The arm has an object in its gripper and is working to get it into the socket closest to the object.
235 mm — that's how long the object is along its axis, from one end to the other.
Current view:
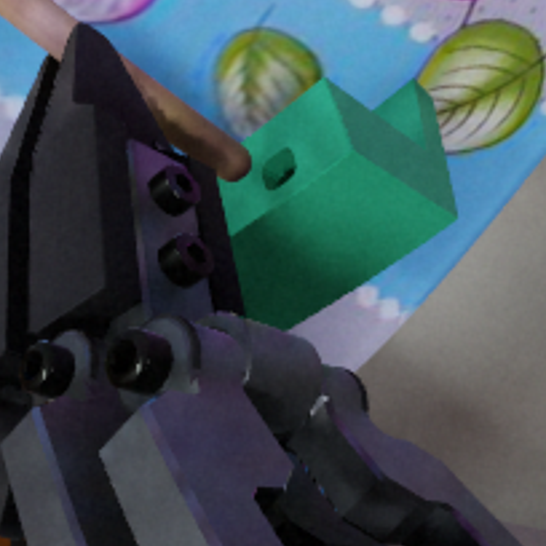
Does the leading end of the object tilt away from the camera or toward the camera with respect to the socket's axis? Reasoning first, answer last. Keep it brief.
Leading end at x=245, y=171
30 mm back along its center line: x=114, y=75
If it were straight, that would be at x=117, y=93
The difference has a component of 16.3 px away from the camera
At about 2.85 px/mm, that's 16.3 / 2.85 = 5.7 mm
Its back end leans asin(5.7 / 30) = 11° that way, so its leading end points toward the camera
=> Toward
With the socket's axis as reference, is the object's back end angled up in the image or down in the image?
Up
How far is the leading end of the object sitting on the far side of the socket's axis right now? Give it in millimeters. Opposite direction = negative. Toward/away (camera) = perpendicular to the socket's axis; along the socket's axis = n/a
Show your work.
Leading end at x=245, y=171, socket at x=278, y=169
Gap along the axis ≈ 4.5 mm
Pushed straight in, it lands at x=261, y=181
Its miss has a component of 7.9 px away from the camera
Scale that way ≈ 3.56 px/mm
Offset = 7.9 / 3.56 = 2.2 mm
=> 2.2
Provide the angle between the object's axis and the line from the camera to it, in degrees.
63
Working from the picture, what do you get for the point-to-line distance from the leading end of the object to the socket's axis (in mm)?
4.0
